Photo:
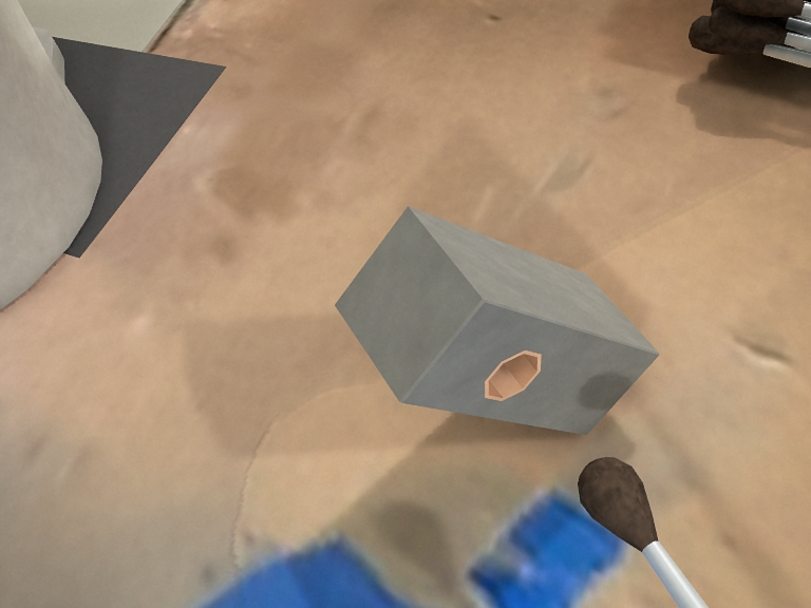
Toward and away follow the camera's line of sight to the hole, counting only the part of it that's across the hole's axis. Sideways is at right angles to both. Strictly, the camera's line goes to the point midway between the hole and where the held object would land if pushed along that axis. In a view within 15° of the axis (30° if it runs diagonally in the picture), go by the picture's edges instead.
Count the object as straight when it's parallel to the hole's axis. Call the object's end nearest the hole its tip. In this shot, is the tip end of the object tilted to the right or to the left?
It's tilted to the right.
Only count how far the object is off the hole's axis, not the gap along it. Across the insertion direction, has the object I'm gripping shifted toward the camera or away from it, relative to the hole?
It has shifted toward the camera.
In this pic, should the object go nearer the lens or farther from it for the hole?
Farther
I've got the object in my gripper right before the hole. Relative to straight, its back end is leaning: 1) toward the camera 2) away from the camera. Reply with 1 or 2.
2
